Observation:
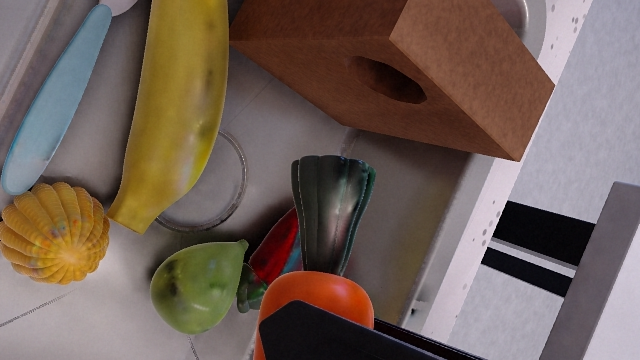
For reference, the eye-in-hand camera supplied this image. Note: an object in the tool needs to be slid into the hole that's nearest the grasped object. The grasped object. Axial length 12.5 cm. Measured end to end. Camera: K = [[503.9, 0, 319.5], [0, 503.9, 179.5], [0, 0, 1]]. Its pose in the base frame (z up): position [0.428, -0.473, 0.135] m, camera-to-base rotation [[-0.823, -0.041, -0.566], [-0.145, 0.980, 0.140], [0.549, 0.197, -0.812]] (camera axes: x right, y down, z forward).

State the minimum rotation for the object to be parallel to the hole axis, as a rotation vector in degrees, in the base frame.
[-18, 8, -8]
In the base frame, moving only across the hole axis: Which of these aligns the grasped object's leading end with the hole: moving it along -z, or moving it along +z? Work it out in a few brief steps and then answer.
Move right ≈ 2.1 mm, along [-0.74, 0.31, 0.59]
Move to the far side ≈ 19.8 mm, along [-0.55, 0.23, -0.80]
z: 2.1 × 0.59 + 19.8 × -0.8 = -14.6 mm
Answer: -z
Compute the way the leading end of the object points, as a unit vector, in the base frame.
[-0.24, -0.91, -0.34]
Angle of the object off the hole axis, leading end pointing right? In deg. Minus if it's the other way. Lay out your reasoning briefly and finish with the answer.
Leading end at (334, 164)
30 mm back along its center line: (319, 273)
If it were straight, that would be at (285, 262)
The difference has a component of 34.5 px right
At about 3.78 px/mm, that's 34.5 / 3.78 = 9.1 mm
Its back end leans asin(9.1 / 30) = 18° that way, so its leading end points left
Answer: -18
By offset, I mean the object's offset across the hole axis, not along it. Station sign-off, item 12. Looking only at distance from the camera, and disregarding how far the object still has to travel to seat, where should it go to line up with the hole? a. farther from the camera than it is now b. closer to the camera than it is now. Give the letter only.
a
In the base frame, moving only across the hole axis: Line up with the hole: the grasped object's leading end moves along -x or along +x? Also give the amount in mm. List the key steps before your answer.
Move right ≈ 2.1 mm, along [-0.74, 0.31, 0.59]
Move to the far side ≈ 19.8 mm, along [-0.55, 0.23, -0.80]
x: 2.1 × -0.74 + 19.8 × -0.55 = -12.4 mm
Answer: 12.4 mm -x
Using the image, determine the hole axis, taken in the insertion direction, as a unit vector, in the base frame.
[-0.38, -0.92, 0.00]
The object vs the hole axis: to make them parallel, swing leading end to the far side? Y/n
no
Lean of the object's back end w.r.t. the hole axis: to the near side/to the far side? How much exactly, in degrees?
12° to the near side
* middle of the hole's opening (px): (384, 81)
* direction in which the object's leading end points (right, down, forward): [0.14, -0.95, 0.28]
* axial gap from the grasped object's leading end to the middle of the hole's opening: 33.8 mm
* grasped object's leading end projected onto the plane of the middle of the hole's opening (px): (388, 57)
